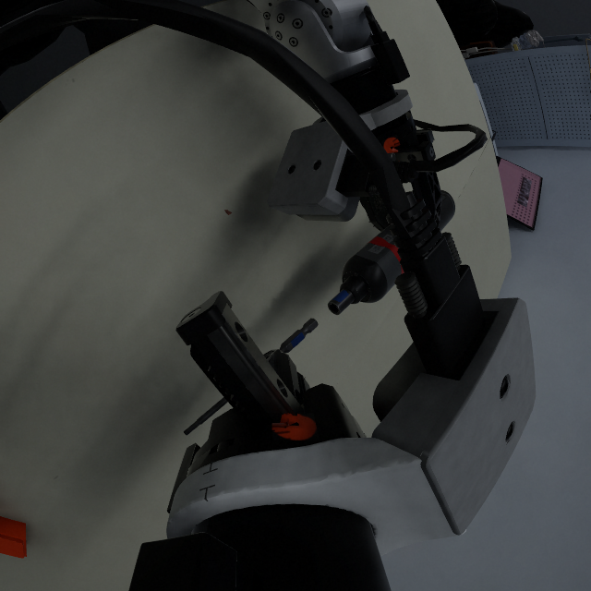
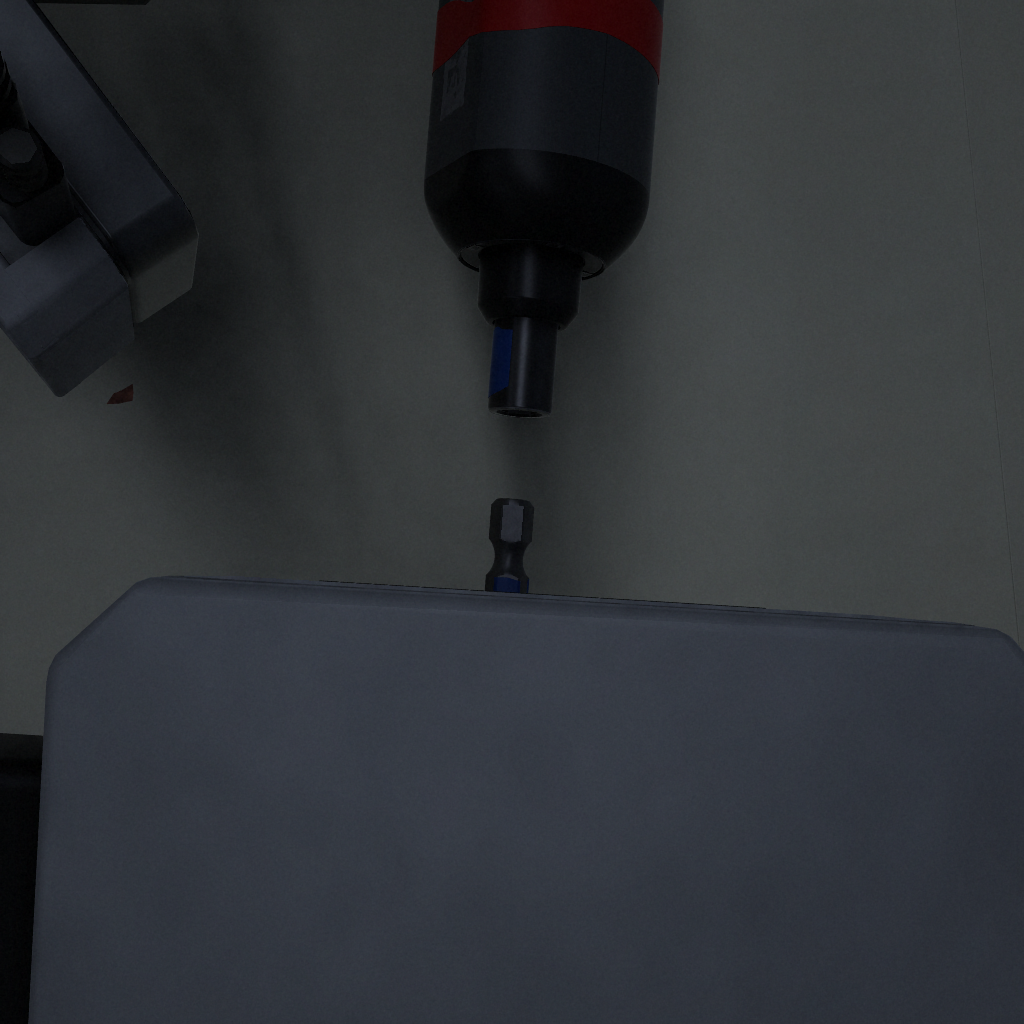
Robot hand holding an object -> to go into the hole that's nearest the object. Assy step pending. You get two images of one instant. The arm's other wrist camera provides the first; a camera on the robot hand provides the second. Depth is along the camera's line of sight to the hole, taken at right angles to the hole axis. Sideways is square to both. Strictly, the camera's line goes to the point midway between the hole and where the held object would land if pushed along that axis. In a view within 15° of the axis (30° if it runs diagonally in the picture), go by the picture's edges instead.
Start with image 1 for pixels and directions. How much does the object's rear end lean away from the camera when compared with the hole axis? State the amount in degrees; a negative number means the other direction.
1
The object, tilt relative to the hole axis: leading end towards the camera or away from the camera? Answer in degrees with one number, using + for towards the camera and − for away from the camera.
1
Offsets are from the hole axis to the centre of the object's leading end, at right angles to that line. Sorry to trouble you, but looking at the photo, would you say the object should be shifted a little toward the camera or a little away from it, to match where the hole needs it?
toward
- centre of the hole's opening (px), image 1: [333, 308]
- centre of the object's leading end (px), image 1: [314, 321]
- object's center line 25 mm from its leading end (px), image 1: [286, 347]
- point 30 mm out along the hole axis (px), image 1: [300, 338]
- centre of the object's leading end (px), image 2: [513, 499]
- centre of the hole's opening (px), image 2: [519, 413]
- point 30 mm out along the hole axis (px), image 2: [504, 600]
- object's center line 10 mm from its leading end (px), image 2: [508, 560]
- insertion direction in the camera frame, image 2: [0.08, -1.00, 0.05]
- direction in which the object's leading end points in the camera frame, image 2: [0.08, -1.00, 0.03]
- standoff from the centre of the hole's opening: 14 mm
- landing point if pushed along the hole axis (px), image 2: [519, 417]
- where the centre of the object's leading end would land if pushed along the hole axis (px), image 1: [328, 309]
